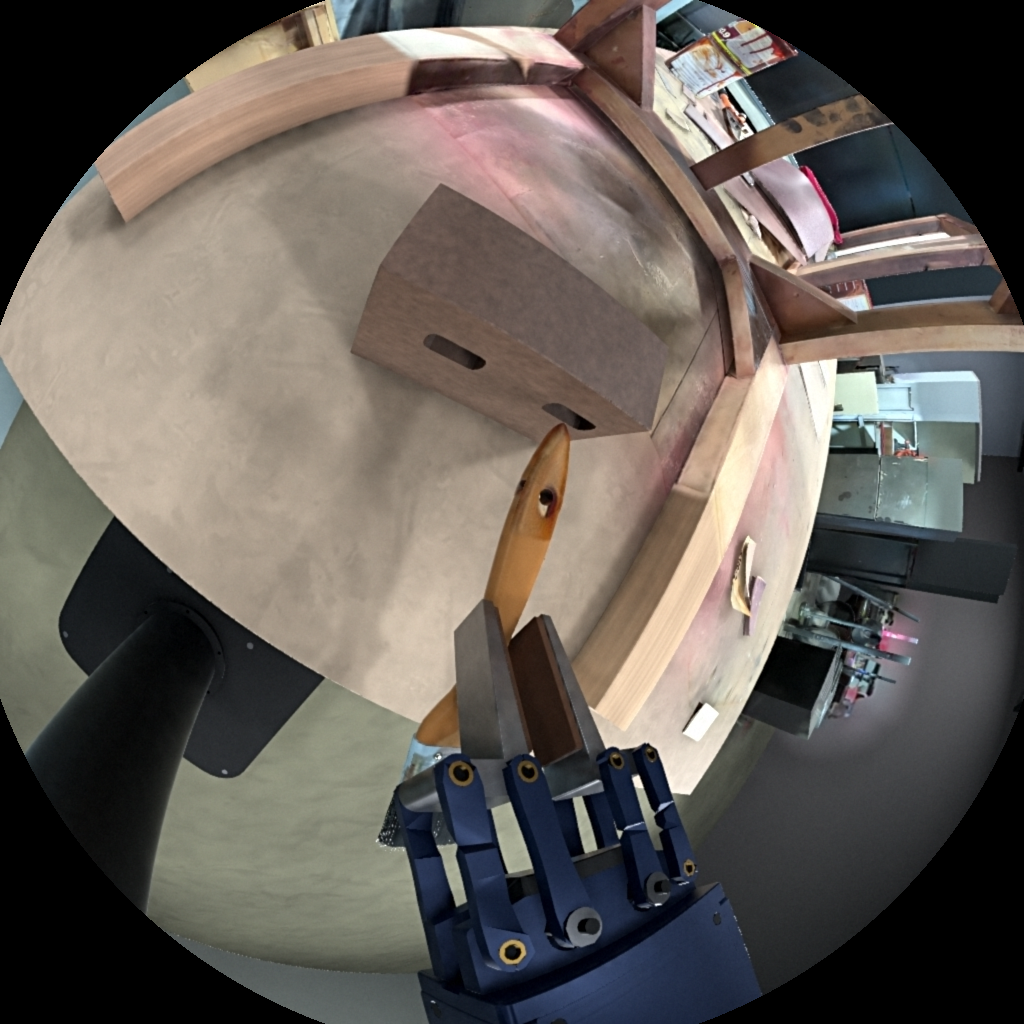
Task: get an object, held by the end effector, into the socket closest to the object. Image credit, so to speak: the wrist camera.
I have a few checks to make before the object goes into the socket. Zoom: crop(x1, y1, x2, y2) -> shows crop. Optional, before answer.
crop(380, 320, 640, 580)
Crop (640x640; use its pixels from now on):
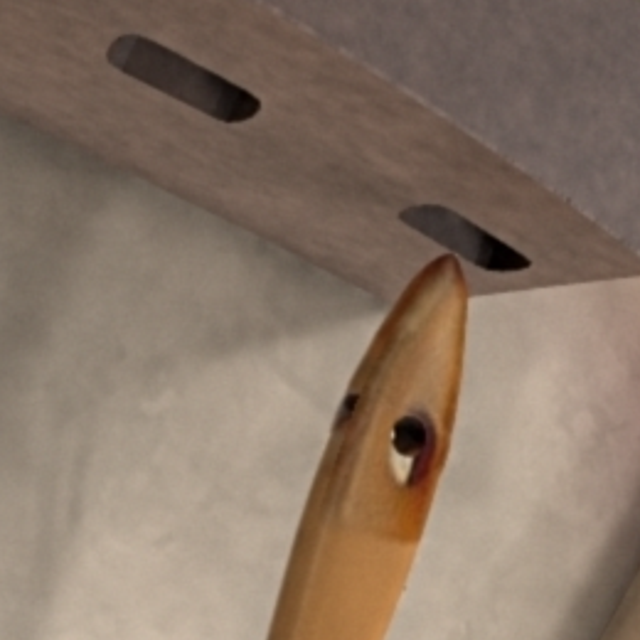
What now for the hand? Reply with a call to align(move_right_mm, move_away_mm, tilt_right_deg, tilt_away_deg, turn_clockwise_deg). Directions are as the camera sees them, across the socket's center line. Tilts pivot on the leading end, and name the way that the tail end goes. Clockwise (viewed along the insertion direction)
align(1.7, 6.9, 0, 0, 0)
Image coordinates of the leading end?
(450, 255)
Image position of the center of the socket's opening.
(465, 239)
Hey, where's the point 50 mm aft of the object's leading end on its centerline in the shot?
(356, 543)
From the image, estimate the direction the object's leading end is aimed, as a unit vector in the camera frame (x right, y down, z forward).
[0.32, -0.94, 0.10]
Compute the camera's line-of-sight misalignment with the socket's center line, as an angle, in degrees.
68 degrees
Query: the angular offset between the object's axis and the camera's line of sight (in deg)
69 degrees
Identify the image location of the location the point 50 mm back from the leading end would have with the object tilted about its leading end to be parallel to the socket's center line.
(356, 543)
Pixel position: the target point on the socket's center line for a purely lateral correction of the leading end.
(455, 272)
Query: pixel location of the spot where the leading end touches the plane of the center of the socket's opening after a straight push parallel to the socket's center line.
(460, 222)
